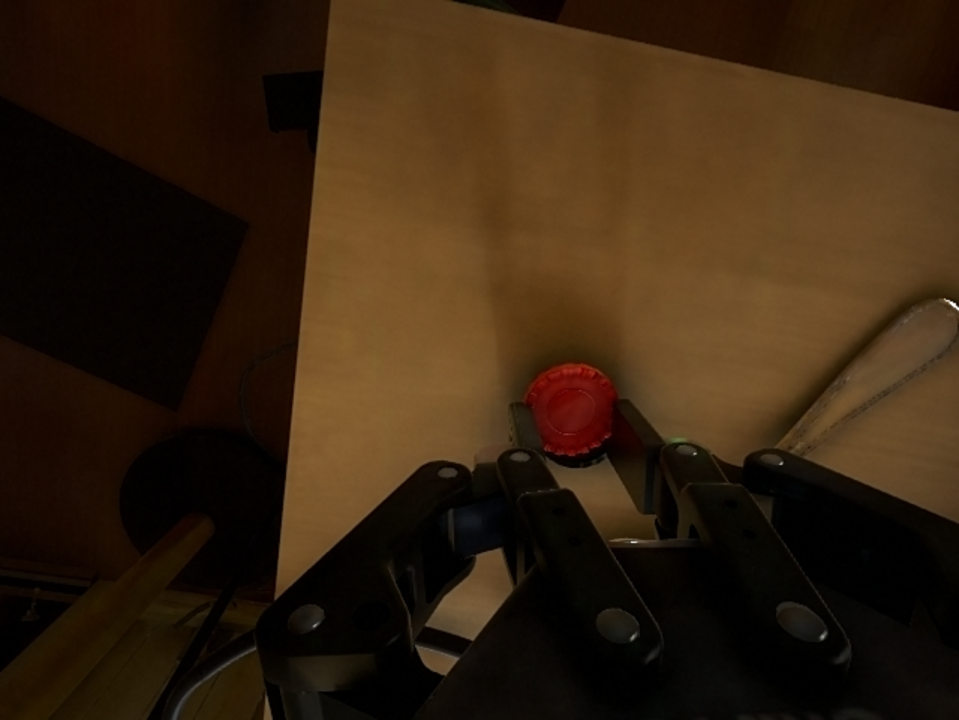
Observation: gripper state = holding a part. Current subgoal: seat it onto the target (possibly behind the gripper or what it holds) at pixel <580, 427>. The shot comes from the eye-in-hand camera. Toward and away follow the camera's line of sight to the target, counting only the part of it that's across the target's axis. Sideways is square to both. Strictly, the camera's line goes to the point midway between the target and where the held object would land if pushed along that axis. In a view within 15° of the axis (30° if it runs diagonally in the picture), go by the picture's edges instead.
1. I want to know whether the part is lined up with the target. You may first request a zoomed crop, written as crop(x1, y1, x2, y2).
crop(400, 300, 660, 560)
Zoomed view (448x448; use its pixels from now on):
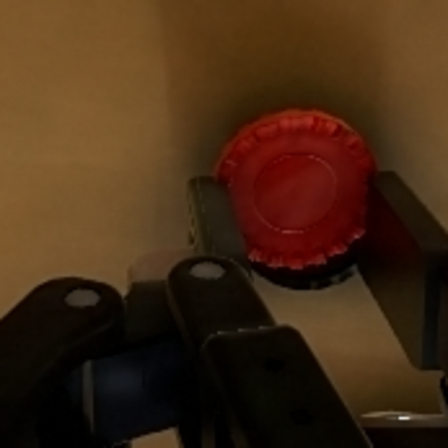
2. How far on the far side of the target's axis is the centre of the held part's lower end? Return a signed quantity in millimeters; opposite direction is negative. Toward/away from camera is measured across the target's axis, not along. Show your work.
Leading end at [291, 184], target at [311, 220]
Gap along the axis ≈ 3.1 mm
Pushed straight on, it lands at [288, 178]
Its miss has a component of 47.3 px nearer to the camera
Scale that way ≈ 4.62 px/mm
Offset = 47.3 / 4.62 = 10.2 mm
So: -10.2
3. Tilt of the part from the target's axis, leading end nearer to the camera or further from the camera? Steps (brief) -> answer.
Leading end at [291, 184]
10 mm back along its center line: [303, 206]
If it were straight, that would be at [301, 203]
The difference has a component of 3.3 px further from the camera
At about 5.01 px/mm, that's 3.3 / 5.01 = 0.7 mm
Its rear end leans asin(0.7 / 10) = 4° that way, so its leading end points nearer to the camera
So: nearer
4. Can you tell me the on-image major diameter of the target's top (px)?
159 px
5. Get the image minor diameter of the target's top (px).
145 px
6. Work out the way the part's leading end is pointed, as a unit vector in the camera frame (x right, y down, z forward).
[-0.04, -0.32, 0.95]
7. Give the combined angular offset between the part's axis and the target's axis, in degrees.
4 degrees
